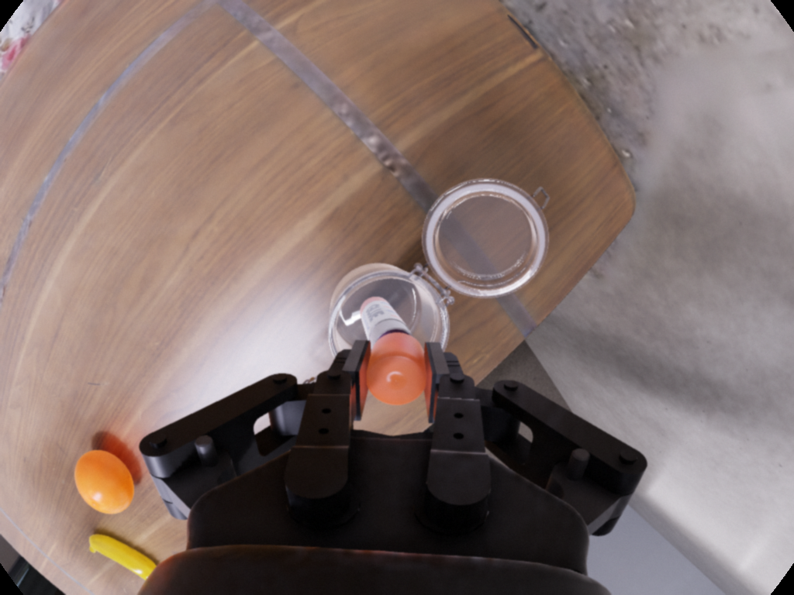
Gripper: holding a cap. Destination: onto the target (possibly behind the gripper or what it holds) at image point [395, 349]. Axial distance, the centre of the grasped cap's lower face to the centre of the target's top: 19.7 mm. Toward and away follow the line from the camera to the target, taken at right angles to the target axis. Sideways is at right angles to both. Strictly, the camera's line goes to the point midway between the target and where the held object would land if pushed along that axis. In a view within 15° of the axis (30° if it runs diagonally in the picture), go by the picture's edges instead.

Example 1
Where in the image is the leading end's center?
(397, 357)

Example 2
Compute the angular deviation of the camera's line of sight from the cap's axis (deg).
24

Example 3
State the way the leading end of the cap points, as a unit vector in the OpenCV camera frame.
[0.02, -0.23, 0.97]

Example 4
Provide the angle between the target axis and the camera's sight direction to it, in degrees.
21

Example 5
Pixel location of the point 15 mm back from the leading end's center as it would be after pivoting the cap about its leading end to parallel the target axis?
(403, 368)

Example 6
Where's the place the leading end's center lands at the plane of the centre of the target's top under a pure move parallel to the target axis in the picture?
(391, 345)

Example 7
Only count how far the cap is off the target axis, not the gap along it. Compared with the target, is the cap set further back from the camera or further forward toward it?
Further forward

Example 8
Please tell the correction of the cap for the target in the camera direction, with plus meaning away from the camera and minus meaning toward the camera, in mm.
+3.0 mm

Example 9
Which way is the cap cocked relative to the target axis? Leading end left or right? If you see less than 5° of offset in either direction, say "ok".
Right
